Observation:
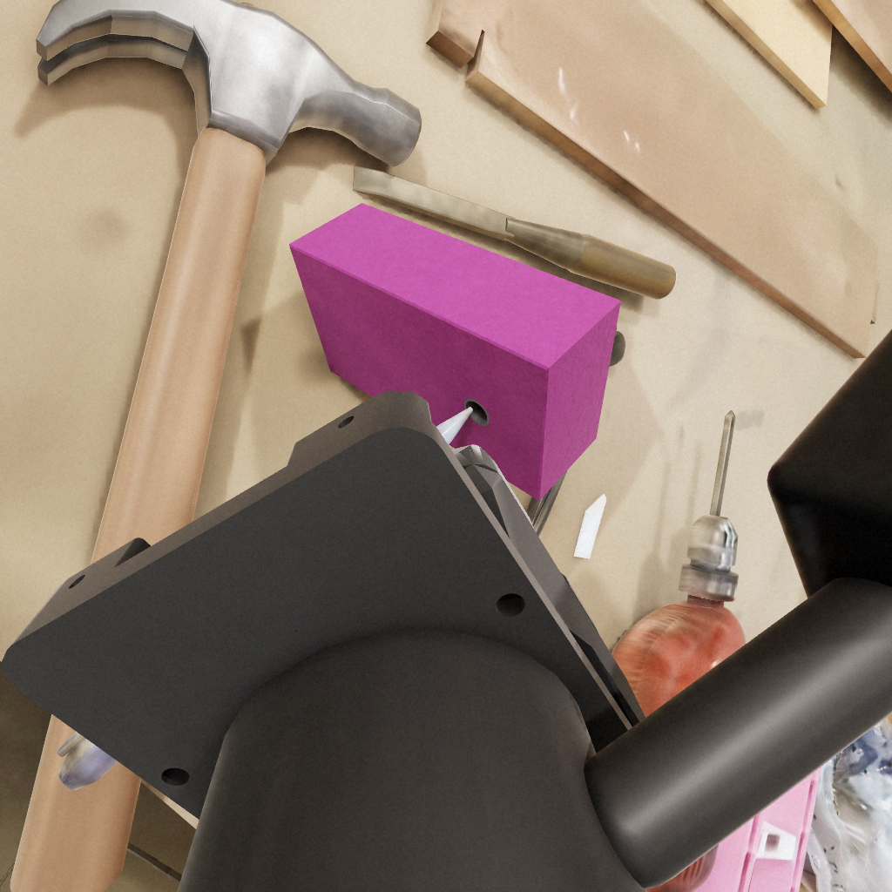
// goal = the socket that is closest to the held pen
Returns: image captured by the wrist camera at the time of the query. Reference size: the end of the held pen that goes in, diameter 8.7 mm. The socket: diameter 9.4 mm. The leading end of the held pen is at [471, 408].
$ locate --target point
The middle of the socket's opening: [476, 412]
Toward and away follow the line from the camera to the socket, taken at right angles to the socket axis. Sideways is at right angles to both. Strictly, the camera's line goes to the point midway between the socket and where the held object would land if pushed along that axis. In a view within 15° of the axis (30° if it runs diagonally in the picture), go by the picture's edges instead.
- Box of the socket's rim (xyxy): [466, 401, 487, 423]
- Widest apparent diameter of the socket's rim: 28 px
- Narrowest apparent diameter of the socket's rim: 14 px
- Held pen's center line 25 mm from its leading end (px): [420, 456]
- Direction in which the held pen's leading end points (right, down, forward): [0.68, -0.64, 0.36]

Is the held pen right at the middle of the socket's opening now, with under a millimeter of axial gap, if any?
Yes
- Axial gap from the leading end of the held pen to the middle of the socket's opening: 0.4 mm
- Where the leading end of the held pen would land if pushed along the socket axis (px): [472, 408]

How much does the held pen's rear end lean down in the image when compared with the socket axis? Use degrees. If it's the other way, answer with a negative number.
1

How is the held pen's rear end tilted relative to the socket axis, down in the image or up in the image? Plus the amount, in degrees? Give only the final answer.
Down, 1°

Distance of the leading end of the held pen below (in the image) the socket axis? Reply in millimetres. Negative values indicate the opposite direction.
-2.1

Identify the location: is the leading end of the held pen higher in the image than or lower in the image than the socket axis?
Higher

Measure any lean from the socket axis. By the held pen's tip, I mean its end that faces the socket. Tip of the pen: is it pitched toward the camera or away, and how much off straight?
Toward, 5°

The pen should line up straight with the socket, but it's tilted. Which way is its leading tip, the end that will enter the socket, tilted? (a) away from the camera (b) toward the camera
b
